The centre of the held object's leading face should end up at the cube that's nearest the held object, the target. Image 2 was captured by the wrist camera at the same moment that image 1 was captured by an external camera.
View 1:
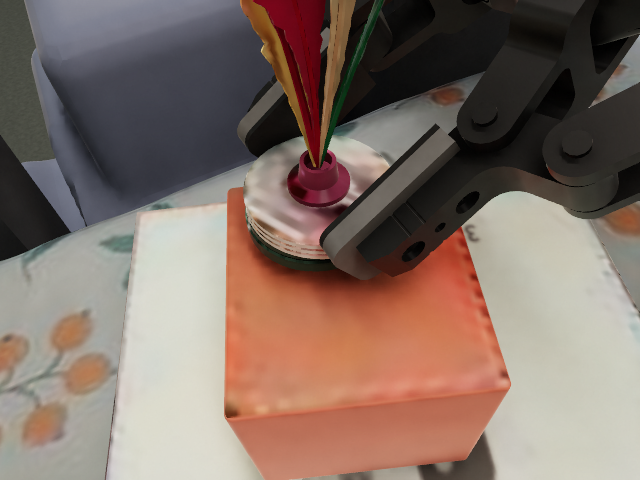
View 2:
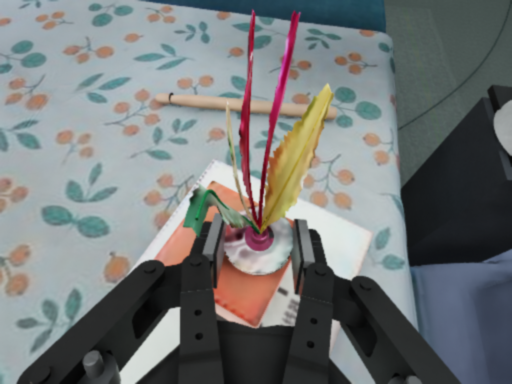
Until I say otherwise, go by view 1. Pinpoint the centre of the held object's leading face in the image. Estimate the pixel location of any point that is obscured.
(316, 215)

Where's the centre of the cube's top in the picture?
(349, 271)

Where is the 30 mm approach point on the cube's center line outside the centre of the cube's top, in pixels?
(347, 200)

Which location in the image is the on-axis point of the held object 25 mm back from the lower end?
(313, 148)

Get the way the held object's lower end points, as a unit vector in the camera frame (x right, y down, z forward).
[0.03, 0.61, 0.79]

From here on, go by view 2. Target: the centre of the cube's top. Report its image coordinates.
(231, 244)

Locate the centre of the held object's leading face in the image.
(259, 243)

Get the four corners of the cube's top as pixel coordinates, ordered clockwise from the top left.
(212, 178), (307, 226), (256, 327), (149, 262)

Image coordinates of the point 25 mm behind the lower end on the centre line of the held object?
(261, 228)

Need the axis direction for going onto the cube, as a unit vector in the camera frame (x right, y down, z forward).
[-0.02, 0.49, 0.87]

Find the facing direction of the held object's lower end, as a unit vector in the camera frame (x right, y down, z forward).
[-0.02, 0.46, 0.89]

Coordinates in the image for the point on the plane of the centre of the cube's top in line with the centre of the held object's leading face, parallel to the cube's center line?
(259, 246)

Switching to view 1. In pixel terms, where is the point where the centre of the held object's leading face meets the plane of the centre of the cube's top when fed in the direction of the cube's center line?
(318, 228)

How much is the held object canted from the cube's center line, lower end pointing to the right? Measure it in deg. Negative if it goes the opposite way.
-2

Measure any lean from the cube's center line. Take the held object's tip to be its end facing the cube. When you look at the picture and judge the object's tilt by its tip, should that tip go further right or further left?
The tip should go further right.

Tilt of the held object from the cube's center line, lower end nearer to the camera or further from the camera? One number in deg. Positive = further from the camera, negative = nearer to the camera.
-1

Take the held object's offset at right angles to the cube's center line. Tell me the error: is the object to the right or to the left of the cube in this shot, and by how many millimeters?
To the left, 7.8 millimeters

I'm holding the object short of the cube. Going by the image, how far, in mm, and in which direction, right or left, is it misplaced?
7.8 mm, left

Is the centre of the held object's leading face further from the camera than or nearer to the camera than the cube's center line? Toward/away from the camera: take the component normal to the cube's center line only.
Further

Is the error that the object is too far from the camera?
Yes
